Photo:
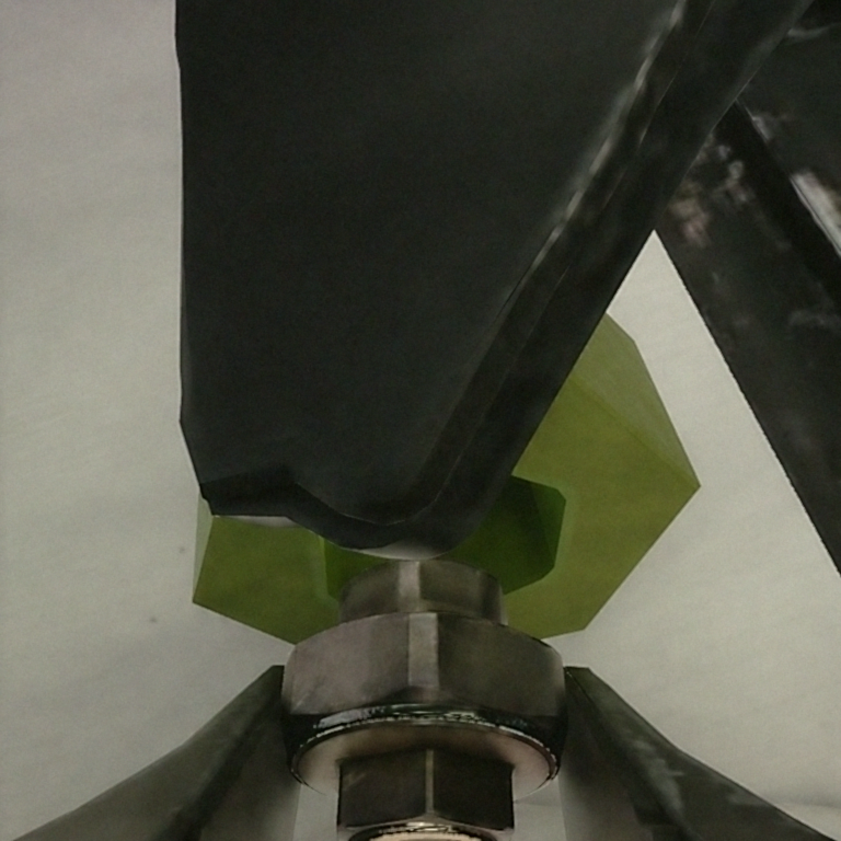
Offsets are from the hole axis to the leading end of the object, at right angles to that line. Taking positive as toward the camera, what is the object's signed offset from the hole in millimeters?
+0.8 mm

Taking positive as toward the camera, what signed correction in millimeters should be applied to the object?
-0.8 mm

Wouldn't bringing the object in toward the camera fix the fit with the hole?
No

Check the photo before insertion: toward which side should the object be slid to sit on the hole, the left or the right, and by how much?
The right, 4.3 mm

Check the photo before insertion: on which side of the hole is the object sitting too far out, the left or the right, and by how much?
The left, 4.3 mm

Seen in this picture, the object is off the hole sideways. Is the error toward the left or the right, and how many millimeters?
Toward the left, 4.3 mm

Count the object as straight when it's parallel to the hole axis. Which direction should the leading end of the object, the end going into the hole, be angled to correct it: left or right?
left

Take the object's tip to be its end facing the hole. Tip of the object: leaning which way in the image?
Right

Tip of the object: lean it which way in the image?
Left

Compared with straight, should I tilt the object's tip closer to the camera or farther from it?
Farther from the camera.

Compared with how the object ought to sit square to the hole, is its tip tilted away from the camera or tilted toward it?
Toward it

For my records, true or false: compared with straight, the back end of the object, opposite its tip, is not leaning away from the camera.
False
